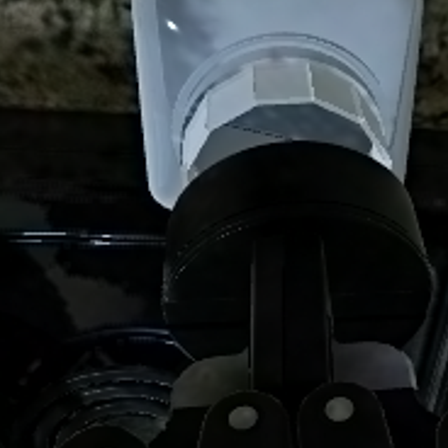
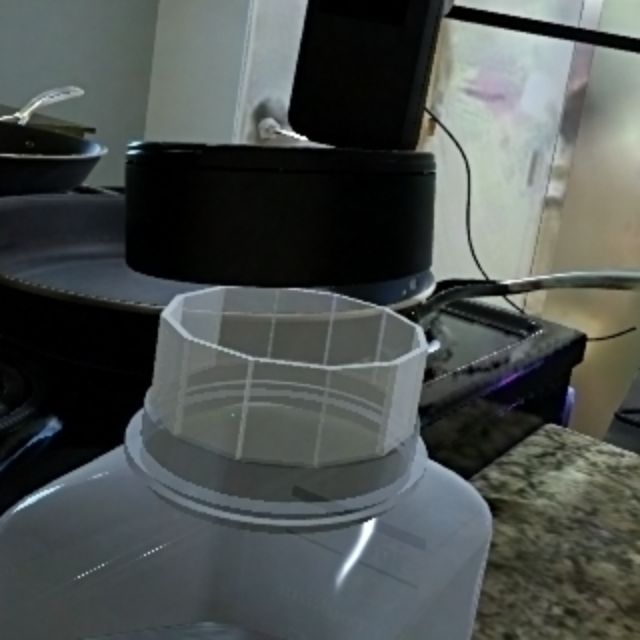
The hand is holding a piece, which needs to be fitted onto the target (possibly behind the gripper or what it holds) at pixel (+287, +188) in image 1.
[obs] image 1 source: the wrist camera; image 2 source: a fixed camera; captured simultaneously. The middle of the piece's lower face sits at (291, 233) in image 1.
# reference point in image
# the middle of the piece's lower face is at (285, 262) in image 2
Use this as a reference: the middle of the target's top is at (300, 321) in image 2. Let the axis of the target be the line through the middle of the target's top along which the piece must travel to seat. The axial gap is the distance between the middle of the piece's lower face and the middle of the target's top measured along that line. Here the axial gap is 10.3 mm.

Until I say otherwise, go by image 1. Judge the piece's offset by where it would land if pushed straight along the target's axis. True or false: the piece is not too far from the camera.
False
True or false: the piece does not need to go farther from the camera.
True
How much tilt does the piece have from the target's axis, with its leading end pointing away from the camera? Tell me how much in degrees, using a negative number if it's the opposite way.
-8
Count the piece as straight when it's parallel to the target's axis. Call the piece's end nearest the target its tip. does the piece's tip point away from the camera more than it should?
no
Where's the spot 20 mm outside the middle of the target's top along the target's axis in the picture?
(293, 243)
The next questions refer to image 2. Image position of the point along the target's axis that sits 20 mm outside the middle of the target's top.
(315, 217)
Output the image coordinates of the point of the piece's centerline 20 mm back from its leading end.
(286, 155)
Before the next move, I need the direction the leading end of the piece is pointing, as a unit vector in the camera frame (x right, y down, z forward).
[-0.04, 0.99, 0.12]
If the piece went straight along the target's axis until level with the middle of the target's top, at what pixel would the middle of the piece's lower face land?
(277, 314)
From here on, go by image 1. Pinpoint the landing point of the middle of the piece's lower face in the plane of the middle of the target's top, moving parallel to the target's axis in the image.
(288, 205)
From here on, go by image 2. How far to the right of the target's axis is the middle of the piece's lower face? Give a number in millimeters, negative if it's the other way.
-4
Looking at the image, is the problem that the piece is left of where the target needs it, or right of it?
It's left of it.
